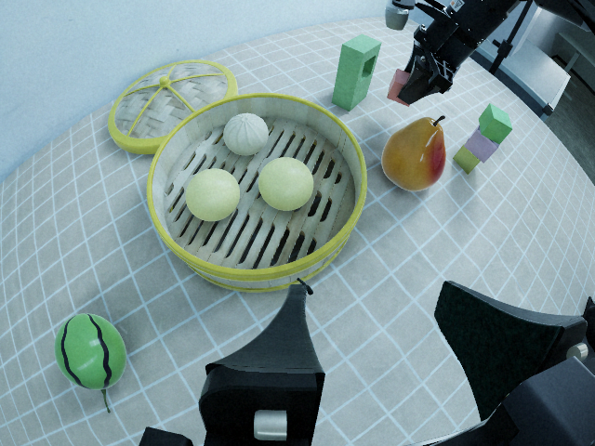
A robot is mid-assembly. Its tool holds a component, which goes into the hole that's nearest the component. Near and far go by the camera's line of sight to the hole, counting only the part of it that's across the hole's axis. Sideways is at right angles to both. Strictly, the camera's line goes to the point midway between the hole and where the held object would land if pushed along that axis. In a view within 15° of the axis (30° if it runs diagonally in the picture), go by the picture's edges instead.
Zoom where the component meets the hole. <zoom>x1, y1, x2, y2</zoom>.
<zoom>340, 40, 440, 140</zoom>
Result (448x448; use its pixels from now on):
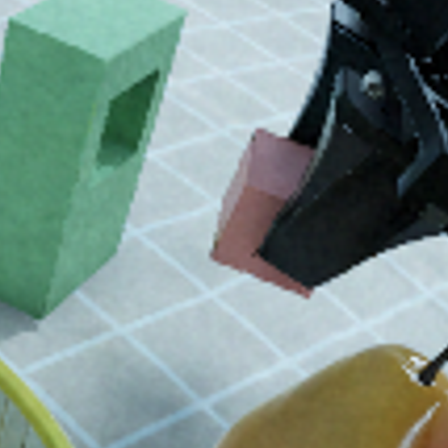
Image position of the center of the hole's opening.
(124, 128)
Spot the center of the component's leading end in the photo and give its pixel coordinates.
(232, 191)
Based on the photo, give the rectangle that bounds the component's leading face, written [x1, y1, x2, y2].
[208, 124, 255, 260]
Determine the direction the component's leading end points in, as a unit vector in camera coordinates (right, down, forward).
[-0.94, -0.34, 0.04]
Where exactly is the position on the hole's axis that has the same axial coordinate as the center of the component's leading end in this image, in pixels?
(231, 181)
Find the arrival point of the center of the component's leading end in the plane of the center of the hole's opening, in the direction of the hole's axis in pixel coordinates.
(128, 139)
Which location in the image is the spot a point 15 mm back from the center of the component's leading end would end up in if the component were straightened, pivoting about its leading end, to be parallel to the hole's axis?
(274, 214)
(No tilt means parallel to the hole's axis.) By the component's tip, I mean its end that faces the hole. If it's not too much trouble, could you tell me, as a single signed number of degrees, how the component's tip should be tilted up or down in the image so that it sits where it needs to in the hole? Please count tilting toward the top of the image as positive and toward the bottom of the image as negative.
+6.4°
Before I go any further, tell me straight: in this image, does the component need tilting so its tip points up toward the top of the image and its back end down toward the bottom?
Yes
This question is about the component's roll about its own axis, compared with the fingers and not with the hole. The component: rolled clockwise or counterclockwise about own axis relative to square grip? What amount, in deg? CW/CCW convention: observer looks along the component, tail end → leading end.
counterclockwise, 2.5°
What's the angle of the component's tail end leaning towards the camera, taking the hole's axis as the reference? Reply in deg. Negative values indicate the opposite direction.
-18.3
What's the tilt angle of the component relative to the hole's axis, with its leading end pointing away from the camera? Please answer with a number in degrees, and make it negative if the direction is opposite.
-18.3
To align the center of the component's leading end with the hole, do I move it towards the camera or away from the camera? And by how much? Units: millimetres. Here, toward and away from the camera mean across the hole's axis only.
Can't tell exactly from this view: somewhere between 21 mm towards and 3 mm towards. I'd look again from closer, or from another side.
